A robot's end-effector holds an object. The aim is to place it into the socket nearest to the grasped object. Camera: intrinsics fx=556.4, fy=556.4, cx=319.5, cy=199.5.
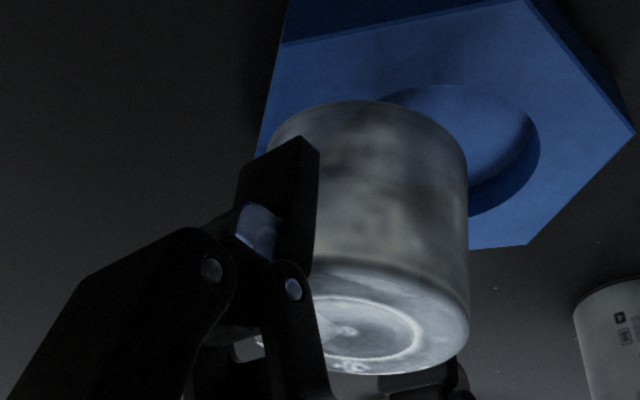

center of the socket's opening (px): (425, 162)
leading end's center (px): (356, 173)
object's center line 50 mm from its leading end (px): (336, 329)
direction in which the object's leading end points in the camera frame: [0.14, -0.79, 0.60]
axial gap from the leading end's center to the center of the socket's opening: 6 mm
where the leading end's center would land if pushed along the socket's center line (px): (357, 158)

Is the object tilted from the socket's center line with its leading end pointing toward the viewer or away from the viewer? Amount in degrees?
toward, 1°

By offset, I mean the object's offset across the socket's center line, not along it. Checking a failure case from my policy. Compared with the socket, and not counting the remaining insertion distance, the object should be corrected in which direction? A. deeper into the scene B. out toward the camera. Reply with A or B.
A

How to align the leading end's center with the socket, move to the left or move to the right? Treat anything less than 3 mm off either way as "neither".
right

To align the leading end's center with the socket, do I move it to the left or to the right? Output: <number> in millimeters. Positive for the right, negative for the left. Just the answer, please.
20

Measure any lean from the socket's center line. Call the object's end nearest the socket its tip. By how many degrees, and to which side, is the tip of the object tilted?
4° to the right
